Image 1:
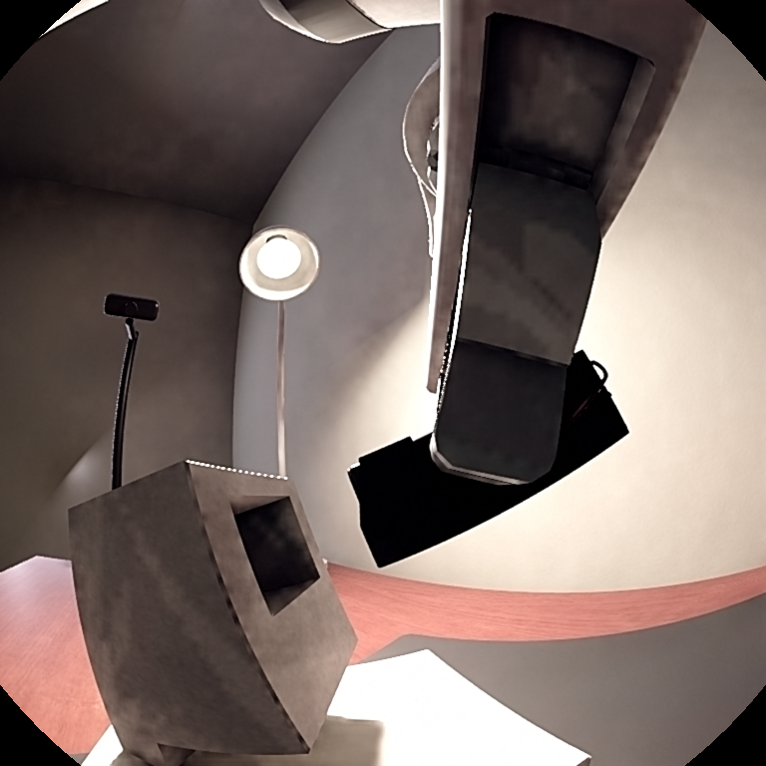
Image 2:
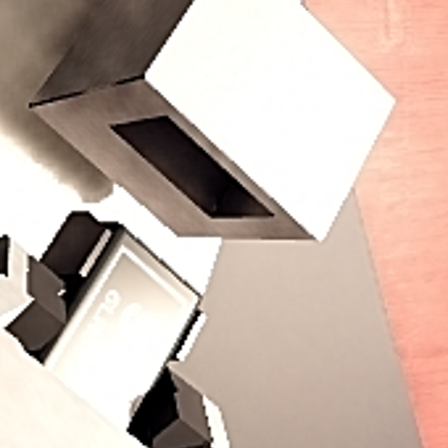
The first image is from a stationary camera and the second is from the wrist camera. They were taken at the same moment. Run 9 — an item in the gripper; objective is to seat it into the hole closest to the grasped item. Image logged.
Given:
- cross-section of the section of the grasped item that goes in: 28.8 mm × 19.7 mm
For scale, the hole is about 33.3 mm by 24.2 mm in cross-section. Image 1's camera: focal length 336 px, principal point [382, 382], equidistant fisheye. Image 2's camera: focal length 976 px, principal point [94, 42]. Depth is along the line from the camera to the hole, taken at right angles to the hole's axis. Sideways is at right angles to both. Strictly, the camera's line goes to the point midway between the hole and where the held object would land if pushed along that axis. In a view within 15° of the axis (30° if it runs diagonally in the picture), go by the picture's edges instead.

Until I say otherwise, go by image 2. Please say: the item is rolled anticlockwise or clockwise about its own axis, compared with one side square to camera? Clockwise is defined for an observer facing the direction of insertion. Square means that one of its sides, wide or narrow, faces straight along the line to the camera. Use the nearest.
Clockwise
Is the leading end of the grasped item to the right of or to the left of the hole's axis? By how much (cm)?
Right, 0.03 cm
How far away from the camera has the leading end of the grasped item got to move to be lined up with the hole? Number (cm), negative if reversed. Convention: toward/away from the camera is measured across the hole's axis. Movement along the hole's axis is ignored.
-0.04
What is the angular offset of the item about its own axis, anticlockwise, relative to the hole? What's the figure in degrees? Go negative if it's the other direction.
-2.0
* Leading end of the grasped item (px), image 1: [368, 517]
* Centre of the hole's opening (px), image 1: [281, 545]
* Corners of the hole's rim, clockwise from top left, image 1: [227, 494], [289, 495], [320, 577], [272, 617]
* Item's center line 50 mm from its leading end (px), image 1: [565, 420]
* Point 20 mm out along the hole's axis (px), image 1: [363, 517]
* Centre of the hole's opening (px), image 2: [189, 170]
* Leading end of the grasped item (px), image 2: [140, 252]
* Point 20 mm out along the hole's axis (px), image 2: [142, 247]
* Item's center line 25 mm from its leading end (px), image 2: [77, 359]
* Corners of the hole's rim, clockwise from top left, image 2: [107, 125], [166, 115], [277, 217], [210, 218]
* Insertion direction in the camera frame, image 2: [0.53, -0.74, 0.42]
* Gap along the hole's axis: 2.11 cm
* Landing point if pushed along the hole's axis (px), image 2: [190, 171]
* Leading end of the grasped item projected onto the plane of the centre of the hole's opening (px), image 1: [282, 546]
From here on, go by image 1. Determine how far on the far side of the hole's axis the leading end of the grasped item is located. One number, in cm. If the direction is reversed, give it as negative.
0.04
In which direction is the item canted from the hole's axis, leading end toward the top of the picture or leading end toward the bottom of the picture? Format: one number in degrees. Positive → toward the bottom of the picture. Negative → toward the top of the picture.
1.2
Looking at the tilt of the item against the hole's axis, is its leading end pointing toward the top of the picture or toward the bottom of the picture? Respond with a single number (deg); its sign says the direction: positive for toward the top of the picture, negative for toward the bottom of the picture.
-1.2
